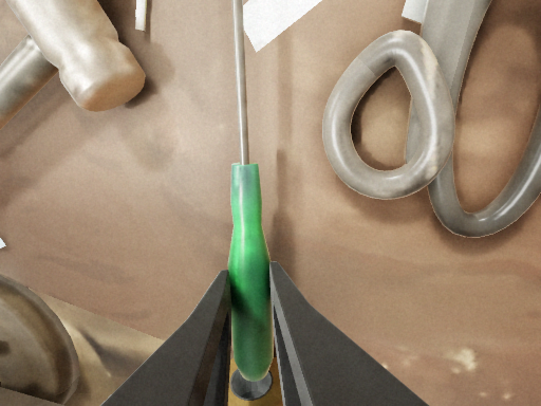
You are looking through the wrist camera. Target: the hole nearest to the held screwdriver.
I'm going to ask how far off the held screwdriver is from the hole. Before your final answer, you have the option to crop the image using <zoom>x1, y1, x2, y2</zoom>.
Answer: <zoom>170, 210, 350, 390</zoom>
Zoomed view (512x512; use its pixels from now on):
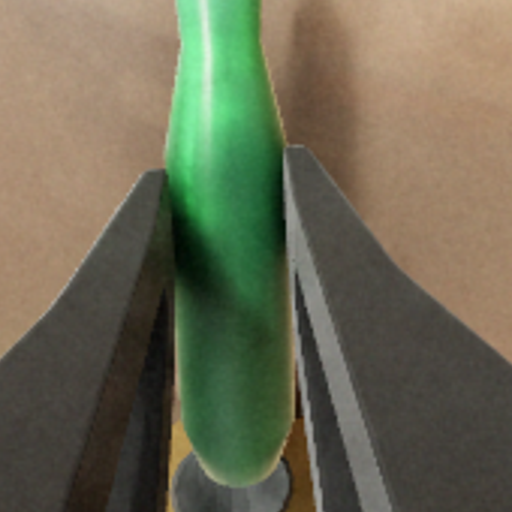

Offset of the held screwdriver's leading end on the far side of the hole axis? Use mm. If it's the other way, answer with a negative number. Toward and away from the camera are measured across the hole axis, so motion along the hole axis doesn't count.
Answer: -2

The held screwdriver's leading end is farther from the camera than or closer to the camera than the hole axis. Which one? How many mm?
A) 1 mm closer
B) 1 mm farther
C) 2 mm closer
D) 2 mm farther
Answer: C

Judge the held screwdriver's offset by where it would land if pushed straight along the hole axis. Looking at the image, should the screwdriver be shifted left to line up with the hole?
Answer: Yes

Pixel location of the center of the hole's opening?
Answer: [232, 484]

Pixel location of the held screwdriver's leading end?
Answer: [240, 456]

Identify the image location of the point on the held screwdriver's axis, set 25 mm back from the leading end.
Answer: [234, 319]

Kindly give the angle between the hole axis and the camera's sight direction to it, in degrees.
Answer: 43

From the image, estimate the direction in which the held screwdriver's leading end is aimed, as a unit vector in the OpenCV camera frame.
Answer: [0.02, 0.96, 0.28]

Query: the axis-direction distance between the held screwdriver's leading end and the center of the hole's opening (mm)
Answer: 8

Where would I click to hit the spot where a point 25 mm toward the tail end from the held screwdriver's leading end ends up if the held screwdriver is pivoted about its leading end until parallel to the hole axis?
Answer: [233, 319]

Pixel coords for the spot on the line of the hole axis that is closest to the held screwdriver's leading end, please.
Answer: [229, 444]

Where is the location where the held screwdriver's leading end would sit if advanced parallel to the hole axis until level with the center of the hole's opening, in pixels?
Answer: [242, 497]

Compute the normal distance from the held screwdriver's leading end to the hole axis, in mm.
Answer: 3
